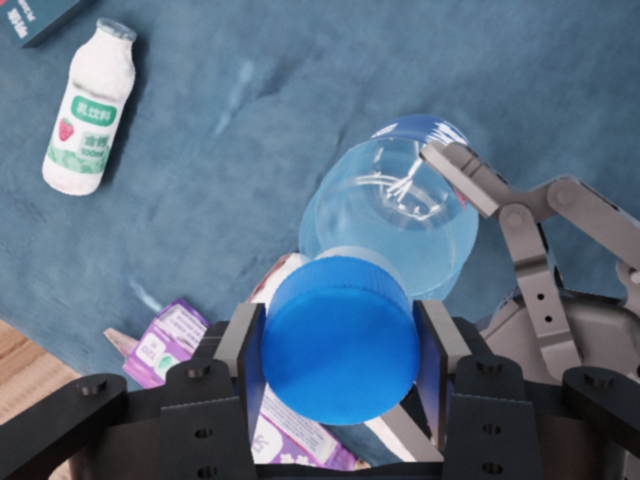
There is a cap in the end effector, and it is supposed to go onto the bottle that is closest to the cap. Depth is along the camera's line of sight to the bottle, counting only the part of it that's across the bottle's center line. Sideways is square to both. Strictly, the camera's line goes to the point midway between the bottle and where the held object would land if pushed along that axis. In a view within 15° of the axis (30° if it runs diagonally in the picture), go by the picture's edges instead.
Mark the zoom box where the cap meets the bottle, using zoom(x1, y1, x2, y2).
zoom(200, 170, 460, 430)
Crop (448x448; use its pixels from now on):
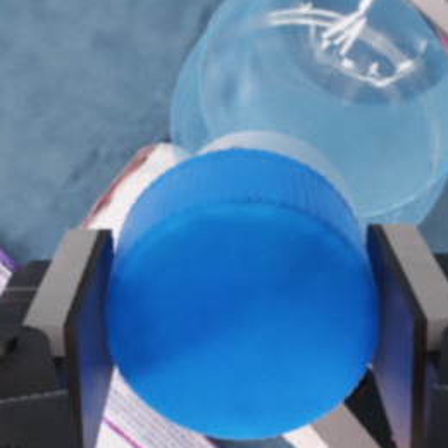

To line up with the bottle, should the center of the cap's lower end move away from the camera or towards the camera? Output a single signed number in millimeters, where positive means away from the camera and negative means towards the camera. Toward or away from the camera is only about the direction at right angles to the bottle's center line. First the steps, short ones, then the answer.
Leading end at [239, 263], bottle at [263, 218]
Gap along the axis ≈ 19.0 mm
Pushed straight on, it lands at [264, 215]
Its miss has a component of 2.8 px towards the camera
Scale that way ≈ 4.9 px/mm
Offset = 2.8 / 4.9 = 0.6 mm
=> 0.6

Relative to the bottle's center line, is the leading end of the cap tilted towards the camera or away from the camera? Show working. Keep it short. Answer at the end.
Leading end at [239, 263]
20 mm back along its center line: [242, 328]
If it were straight, that would be at [208, 326]
The difference has a component of 12.1 px towards the camera
At about 5.81 px/mm, that's 12.1 / 5.81 = 2.1 mm
Its rear end leans asin(2.1 / 20) = 6° that way, so its leading end points away from the camera
=> Away

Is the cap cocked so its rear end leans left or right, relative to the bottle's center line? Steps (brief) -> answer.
Leading end at [239, 263]
20 mm back along its center line: [242, 328]
If it were straight, that would be at [208, 326]
The difference has a component of 31.1 px right
At about 6.96 px/mm, that's 31.1 / 6.96 = 4.5 mm
Its rear end leans asin(4.5 / 20) = 13° that way, so its leading end points left
=> Right
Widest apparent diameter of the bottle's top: 188 px
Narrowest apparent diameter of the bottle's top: 163 px
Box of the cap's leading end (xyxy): [115, 147, 364, 369]
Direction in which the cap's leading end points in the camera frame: [0.02, -0.33, 0.94]
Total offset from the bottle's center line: 0.6 mm
